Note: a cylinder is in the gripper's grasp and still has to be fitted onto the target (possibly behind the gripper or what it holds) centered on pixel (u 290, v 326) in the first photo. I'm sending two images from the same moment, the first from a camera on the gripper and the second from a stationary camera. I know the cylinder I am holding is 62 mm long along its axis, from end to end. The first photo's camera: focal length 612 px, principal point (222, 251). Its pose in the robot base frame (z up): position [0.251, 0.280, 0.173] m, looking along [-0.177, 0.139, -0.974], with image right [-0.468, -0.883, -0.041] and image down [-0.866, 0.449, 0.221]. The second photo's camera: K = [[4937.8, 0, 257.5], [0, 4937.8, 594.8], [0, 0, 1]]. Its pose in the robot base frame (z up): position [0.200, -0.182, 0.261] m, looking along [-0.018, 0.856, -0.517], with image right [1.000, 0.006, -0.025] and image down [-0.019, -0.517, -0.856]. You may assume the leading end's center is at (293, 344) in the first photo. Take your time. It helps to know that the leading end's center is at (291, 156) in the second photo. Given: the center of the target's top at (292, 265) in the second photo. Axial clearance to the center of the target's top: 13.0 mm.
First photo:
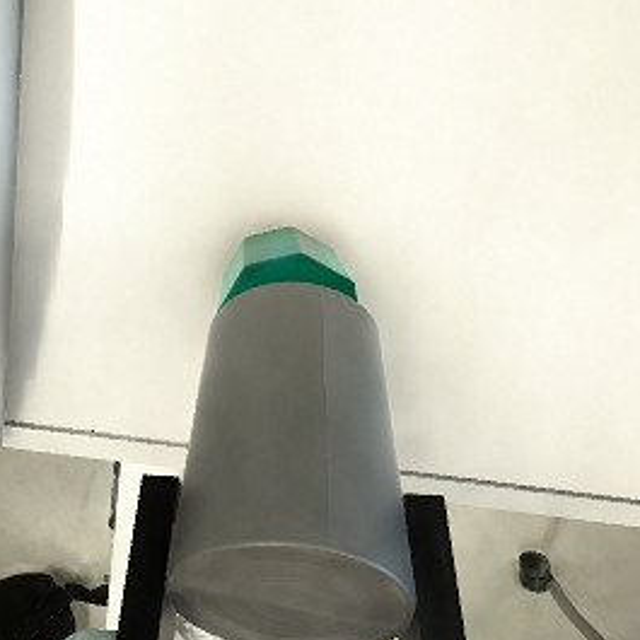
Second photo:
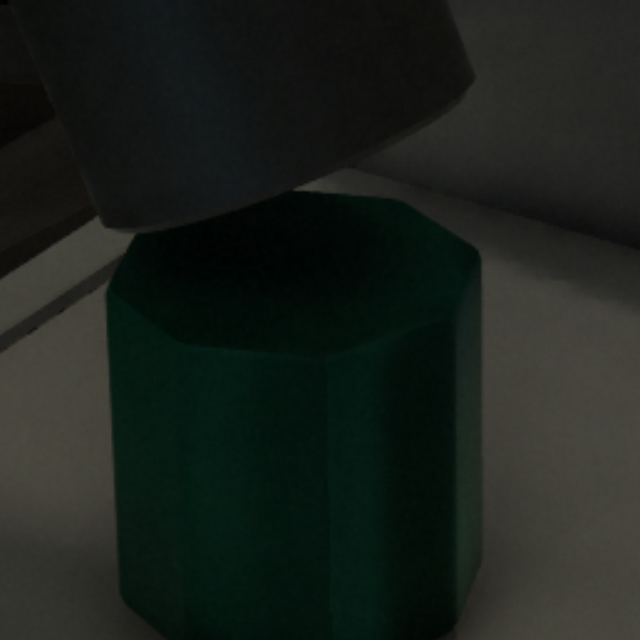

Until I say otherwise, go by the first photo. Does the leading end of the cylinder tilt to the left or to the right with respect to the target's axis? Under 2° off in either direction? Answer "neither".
Right
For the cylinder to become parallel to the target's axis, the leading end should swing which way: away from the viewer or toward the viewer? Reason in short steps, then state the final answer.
Leading end at (293, 344)
50 mm back along its center line: (289, 539)
If it were straight, that would be at (314, 451)
The difference has a component of 100.2 px away from the viewer
At about 4.95 px/mm, that's 100.2 / 4.95 = 20.2 mm
Its rear end leans asin(20.2 / 50) = 24° that way, so its leading end points toward the viewer
So: Away
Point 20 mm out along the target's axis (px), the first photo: (296, 355)
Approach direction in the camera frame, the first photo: [0.04, -0.22, 0.97]
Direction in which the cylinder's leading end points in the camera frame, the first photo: [0.11, -0.62, 0.78]
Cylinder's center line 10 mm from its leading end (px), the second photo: (256, 70)
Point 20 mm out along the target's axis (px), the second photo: (288, 98)
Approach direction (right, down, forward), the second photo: [0.03, 0.86, 0.52]
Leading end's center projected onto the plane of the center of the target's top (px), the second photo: (293, 264)
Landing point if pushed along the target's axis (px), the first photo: (289, 326)
